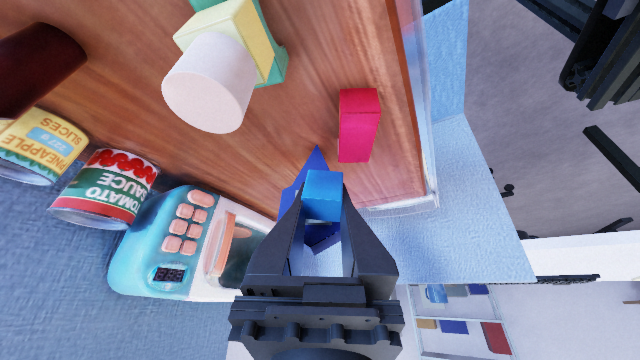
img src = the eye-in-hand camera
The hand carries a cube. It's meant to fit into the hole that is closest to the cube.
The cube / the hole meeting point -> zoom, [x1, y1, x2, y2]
[280, 170, 380, 270]
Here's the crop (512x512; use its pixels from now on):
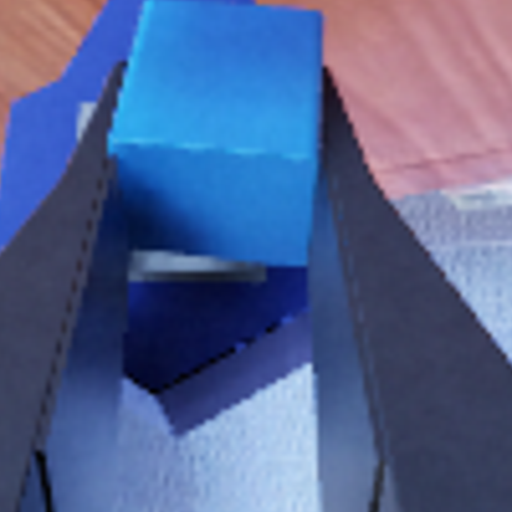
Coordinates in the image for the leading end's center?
[225, 185]
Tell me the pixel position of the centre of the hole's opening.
[167, 187]
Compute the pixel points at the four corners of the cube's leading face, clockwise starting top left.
[153, 111], [317, 125], [307, 269], [123, 250]
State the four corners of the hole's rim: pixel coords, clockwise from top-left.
[90, 112], [256, 112], [253, 270], [72, 268]
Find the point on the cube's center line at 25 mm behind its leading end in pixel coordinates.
[223, 88]
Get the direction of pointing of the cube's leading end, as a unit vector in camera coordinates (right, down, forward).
[0.02, 0.68, 0.73]
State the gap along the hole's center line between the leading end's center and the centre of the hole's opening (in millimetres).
9.1 mm
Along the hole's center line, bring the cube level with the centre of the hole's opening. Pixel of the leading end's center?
[228, 207]
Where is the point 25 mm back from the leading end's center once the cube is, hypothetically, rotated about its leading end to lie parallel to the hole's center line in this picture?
[214, 113]
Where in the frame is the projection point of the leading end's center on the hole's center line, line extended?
[161, 165]
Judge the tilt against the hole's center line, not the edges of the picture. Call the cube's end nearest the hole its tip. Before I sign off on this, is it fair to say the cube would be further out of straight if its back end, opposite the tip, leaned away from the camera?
Yes
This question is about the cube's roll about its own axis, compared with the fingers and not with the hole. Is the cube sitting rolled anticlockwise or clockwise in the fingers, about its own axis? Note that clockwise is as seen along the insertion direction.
clockwise
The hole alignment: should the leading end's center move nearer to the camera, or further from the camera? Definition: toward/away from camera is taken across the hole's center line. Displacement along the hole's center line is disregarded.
further
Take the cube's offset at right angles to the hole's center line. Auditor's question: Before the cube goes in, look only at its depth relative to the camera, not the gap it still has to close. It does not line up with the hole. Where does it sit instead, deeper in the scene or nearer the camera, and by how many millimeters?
Nearer the camera, 6.2 mm
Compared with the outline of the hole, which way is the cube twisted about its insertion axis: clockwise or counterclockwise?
It's twisted clockwise.
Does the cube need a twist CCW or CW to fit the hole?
It needs a 5° twist CCW.
